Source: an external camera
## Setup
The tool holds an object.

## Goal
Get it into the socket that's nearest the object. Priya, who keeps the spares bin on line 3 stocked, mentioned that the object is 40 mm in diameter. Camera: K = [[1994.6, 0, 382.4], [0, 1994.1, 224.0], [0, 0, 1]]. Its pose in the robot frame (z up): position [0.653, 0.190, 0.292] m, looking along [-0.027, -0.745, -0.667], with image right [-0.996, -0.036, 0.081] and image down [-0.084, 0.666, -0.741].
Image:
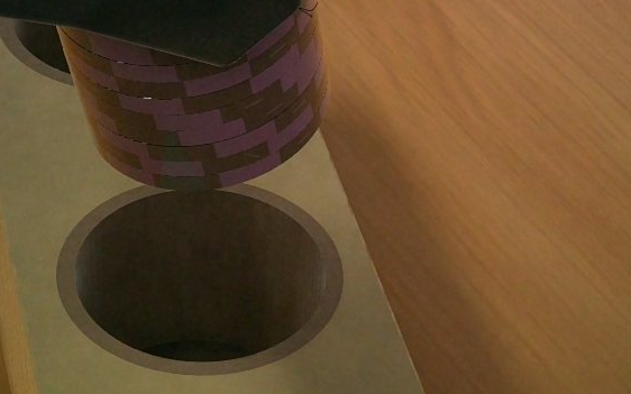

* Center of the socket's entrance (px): [200, 271]
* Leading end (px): [208, 99]
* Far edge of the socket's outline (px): [203, 189]
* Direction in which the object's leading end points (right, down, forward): [0.10, 0.65, 0.75]
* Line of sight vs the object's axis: 46°
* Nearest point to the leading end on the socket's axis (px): [205, 100]
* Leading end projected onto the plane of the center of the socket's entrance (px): [203, 270]
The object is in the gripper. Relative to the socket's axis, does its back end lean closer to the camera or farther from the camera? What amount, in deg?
Closer, 7°
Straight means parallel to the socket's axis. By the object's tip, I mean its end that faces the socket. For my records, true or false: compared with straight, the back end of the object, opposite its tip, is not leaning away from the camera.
True
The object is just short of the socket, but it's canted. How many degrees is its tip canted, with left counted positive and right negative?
-11°
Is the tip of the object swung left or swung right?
It's swung right.
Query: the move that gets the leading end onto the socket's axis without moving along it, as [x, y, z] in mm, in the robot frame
[0.5, 0.3, 0.0]
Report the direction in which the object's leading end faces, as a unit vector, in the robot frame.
[-0.17, -0.13, -0.98]
